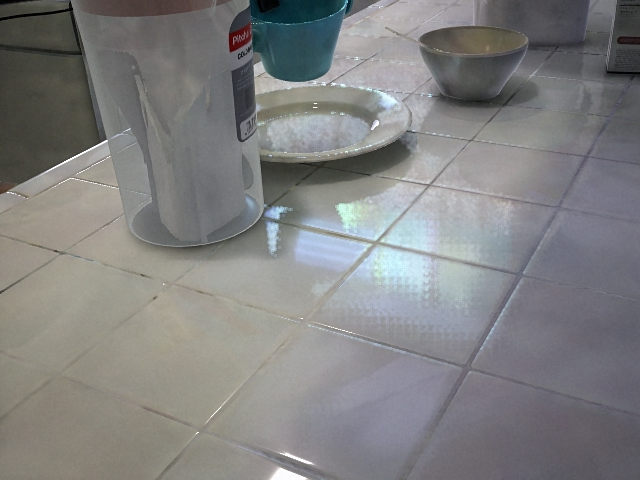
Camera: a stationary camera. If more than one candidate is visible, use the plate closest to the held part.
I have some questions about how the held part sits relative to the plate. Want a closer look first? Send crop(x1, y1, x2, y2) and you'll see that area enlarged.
crop(70, 0, 460, 390)
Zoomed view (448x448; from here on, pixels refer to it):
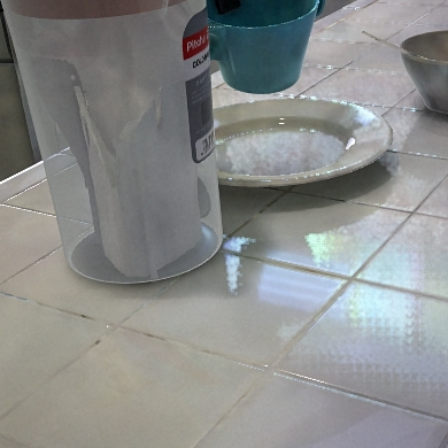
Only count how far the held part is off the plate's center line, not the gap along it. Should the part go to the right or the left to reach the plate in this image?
The right
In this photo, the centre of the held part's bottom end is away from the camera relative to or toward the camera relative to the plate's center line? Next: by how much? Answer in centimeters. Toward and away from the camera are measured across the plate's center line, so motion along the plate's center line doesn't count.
Unclear from this view: probably between 1.70 cm toward and 0.50 cm toward. I'd look again from closer, or from another side.
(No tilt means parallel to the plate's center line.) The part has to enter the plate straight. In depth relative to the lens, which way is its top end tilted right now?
Toward the lens
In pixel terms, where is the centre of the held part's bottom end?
[262, 76]
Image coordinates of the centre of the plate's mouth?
[274, 134]
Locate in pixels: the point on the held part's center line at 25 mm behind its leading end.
[261, 48]
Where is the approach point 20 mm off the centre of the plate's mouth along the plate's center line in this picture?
[272, 113]
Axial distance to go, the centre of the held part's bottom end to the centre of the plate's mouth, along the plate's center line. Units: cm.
5.51 cm
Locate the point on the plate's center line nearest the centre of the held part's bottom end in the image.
[270, 73]
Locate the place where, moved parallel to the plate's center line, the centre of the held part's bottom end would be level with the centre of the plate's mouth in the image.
[267, 138]
